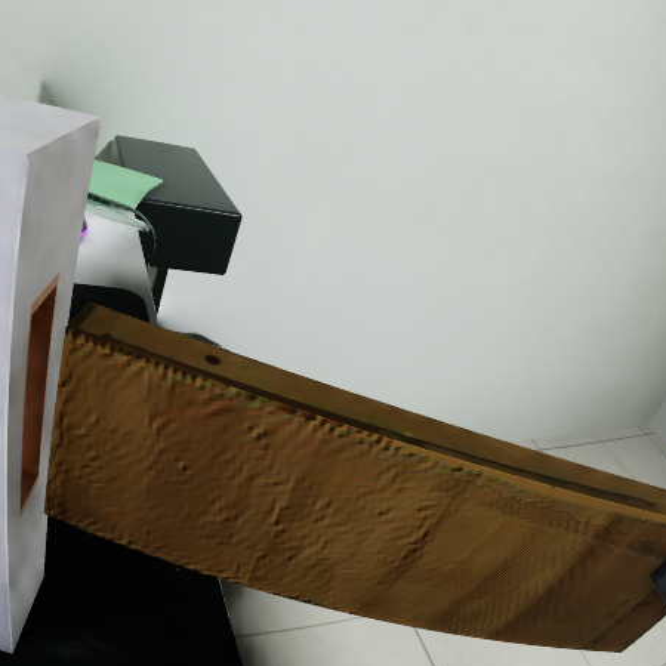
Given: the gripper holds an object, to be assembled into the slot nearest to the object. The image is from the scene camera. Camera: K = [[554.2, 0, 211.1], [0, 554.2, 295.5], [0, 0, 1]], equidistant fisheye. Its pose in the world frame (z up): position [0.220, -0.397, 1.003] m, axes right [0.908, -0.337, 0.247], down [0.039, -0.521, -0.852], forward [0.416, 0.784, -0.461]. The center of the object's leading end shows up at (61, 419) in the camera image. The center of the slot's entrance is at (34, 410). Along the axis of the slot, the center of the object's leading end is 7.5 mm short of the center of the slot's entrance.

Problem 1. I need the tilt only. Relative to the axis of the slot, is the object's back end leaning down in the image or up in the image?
Down

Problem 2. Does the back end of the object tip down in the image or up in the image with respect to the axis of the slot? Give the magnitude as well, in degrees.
Down, 4°

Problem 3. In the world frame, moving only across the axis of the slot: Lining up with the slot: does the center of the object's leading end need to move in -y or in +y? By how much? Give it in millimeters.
0 mm

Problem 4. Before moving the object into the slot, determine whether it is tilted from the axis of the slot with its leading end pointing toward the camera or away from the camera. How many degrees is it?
Away, 3°

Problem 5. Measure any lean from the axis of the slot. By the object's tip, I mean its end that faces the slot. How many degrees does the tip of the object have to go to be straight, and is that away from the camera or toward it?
3°, toward the camera

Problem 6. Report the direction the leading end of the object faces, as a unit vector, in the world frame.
[-0.84, 0.54, 0.01]

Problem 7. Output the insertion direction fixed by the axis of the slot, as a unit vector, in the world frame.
[-0.89, 0.46, 0.00]

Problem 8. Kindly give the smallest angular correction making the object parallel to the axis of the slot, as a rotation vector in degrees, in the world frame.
[0, -1, 5]
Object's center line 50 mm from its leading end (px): (248, 487)
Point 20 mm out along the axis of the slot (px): (108, 434)
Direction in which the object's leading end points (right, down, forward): [-0.94, -0.32, 0.06]
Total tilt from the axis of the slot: 5°
